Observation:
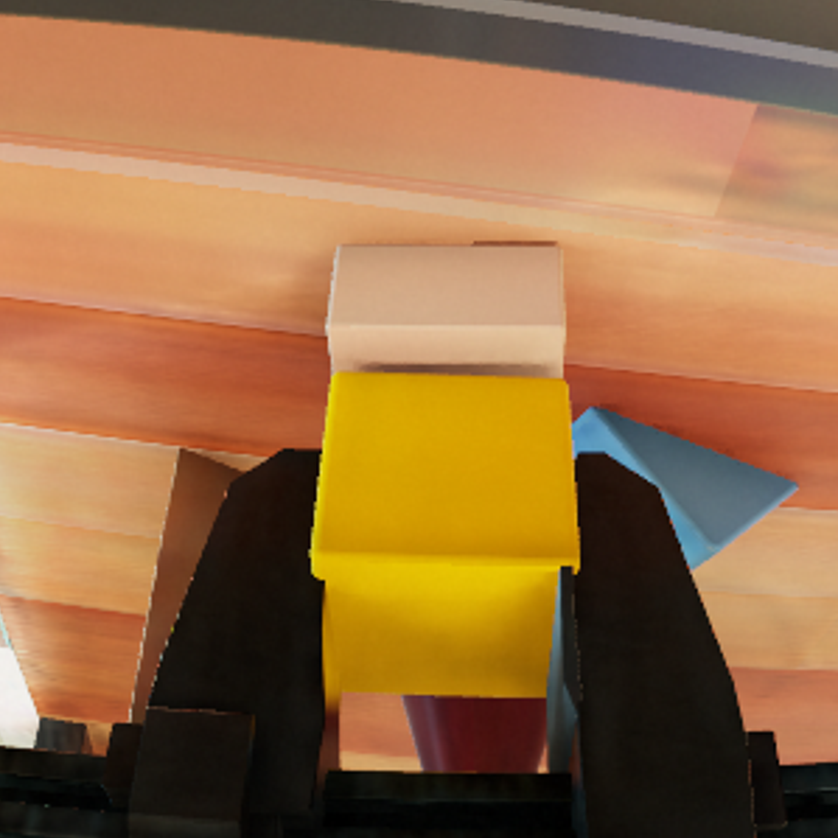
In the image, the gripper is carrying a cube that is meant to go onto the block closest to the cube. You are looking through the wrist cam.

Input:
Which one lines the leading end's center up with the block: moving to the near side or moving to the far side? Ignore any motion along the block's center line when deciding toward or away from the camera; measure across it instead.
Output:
Near side

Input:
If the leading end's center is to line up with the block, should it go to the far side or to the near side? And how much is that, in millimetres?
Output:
4.9 mm to the near side

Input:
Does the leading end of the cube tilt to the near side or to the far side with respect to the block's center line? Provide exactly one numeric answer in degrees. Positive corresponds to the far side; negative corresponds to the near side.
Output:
5.5

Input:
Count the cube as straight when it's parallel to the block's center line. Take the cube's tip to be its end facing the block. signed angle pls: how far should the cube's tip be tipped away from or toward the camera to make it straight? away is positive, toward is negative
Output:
-5.5°

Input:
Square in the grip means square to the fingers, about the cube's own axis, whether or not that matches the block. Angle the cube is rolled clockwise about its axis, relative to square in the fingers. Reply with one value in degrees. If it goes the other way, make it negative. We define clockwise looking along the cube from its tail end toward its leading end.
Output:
1.5

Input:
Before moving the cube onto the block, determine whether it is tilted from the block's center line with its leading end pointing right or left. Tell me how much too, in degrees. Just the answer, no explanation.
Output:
0.4 deg left
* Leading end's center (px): (447, 449)
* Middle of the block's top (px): (447, 402)
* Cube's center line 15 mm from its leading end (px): (445, 543)
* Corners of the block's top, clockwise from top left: (323, 326), (567, 328), (556, 469), (344, 466)
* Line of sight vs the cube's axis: 48.6 deg
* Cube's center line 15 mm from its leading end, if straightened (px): (443, 549)
